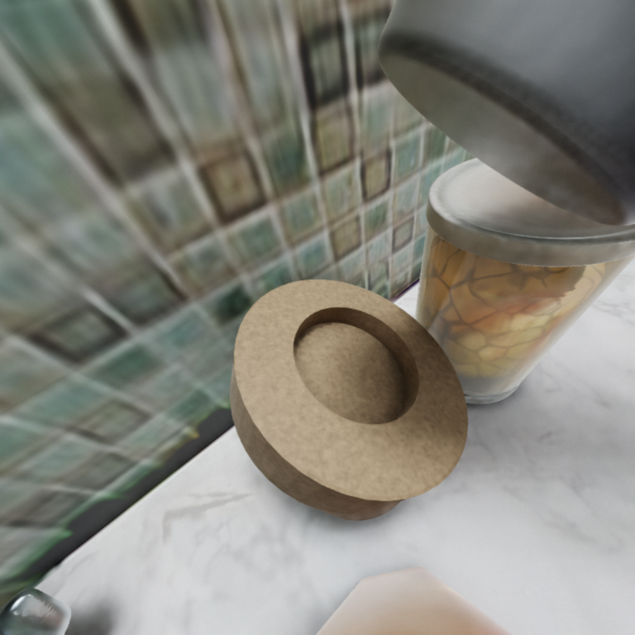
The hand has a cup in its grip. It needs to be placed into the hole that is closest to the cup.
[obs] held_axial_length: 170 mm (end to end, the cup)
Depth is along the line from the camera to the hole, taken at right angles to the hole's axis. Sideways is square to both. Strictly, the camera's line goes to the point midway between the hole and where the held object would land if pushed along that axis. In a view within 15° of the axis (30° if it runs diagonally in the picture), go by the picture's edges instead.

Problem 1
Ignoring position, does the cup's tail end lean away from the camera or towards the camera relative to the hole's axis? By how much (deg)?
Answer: 8.1° away
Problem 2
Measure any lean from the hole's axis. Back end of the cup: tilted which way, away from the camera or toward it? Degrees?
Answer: Away from the camera, 8.1°
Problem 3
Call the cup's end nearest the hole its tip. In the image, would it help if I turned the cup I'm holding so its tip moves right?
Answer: Yes
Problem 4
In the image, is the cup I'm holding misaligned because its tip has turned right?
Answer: No
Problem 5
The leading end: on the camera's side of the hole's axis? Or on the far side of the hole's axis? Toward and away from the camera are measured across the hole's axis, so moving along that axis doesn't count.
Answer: camera's side
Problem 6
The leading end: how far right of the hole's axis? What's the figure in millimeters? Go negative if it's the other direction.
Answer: -4
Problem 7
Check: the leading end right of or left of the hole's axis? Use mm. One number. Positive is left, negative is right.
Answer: 4
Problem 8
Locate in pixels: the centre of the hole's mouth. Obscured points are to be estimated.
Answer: [358, 355]
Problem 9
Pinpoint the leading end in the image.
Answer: [487, 145]
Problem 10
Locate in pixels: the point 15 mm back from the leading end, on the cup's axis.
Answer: [548, 71]
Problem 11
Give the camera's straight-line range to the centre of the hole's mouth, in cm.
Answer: 14.3 cm
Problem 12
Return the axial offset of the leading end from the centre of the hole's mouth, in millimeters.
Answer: 102
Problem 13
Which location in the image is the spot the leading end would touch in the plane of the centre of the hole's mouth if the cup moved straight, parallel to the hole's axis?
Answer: [341, 364]
